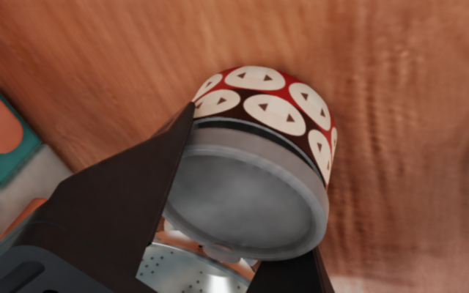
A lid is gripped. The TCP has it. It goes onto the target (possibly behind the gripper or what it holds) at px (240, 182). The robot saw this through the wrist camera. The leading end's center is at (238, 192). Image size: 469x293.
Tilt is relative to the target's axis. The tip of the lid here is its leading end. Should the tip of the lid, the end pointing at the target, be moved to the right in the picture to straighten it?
Yes

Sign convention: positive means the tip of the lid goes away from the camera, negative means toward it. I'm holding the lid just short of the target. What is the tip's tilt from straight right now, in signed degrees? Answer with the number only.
-1.7

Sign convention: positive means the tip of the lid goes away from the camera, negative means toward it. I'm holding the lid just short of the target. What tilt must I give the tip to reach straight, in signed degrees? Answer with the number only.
1.7

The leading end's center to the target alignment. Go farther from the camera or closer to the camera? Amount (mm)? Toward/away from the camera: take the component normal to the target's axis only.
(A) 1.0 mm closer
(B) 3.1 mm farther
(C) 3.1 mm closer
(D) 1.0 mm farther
C

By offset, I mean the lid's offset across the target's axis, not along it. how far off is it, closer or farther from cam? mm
farther, 3.1 mm
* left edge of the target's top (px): (162, 151)
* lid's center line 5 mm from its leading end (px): (234, 203)
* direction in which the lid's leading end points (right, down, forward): [0.28, -0.70, 0.65]
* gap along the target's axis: 2.5 mm
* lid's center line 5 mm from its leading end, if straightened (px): (234, 202)
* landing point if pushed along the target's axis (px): (240, 187)
